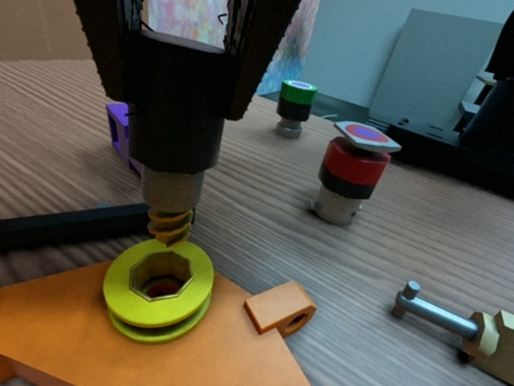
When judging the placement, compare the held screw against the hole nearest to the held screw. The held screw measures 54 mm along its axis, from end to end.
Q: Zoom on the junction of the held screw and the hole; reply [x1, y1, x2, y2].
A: [0, 70, 280, 350]
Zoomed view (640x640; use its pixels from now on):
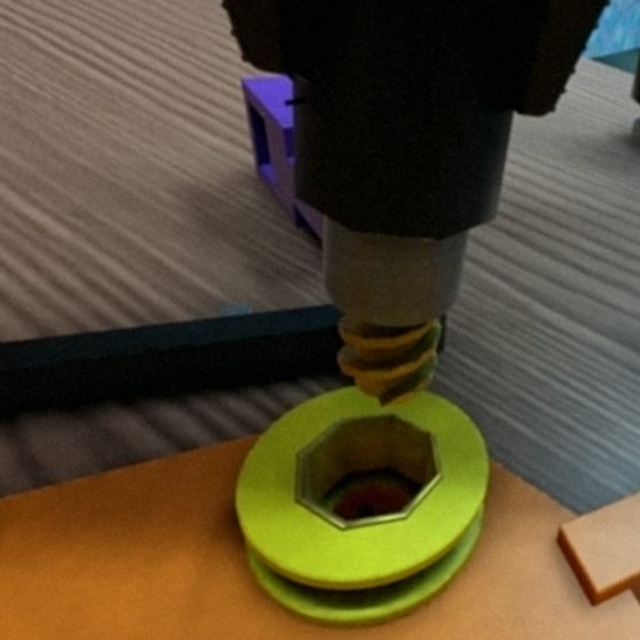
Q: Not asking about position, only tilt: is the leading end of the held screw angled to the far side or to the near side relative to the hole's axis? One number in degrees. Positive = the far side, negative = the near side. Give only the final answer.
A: -2
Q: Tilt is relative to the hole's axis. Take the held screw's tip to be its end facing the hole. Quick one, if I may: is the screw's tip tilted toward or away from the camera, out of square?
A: Toward
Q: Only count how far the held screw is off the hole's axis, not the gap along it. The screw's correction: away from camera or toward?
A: Toward the camera.
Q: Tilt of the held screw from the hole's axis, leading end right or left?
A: Left
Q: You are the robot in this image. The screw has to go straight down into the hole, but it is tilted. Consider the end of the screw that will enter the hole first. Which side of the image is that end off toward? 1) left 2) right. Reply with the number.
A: 1
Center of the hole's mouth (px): [370, 464]
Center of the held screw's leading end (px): [386, 379]
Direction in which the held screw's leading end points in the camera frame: [-0.23, 0.83, 0.50]
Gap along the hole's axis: 14.5 mm
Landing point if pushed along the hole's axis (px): [387, 451]
